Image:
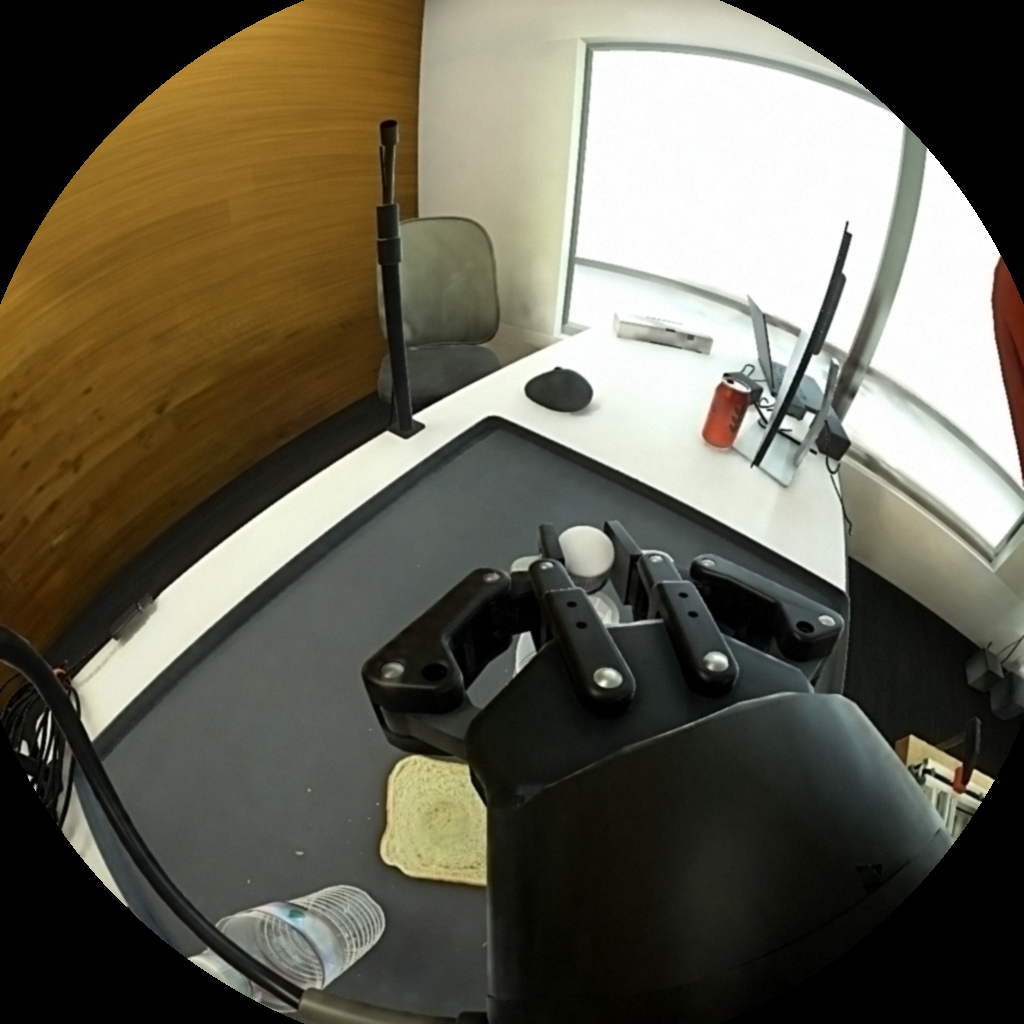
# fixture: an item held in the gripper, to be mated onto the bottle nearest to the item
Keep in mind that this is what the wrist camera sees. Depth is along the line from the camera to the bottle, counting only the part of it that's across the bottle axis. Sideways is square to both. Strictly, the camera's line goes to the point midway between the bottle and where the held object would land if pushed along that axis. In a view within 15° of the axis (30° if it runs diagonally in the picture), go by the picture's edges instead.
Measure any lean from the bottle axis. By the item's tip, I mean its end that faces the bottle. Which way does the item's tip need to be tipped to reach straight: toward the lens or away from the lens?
Toward the lens, by 8°.

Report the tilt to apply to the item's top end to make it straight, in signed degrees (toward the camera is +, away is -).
-8°

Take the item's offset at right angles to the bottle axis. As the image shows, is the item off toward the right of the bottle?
No

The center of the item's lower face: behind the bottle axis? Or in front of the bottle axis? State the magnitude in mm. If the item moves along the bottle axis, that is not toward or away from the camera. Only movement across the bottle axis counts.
Behind, 12.6 mm

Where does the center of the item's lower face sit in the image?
[579, 568]

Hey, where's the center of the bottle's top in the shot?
[590, 614]

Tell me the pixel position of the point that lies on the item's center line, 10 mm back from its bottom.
[583, 557]

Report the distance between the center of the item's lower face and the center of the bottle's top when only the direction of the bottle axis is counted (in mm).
13.5 mm

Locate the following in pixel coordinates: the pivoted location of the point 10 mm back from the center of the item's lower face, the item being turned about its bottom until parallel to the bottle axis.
[584, 555]

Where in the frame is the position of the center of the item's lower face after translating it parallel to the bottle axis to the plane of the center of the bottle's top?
[574, 585]
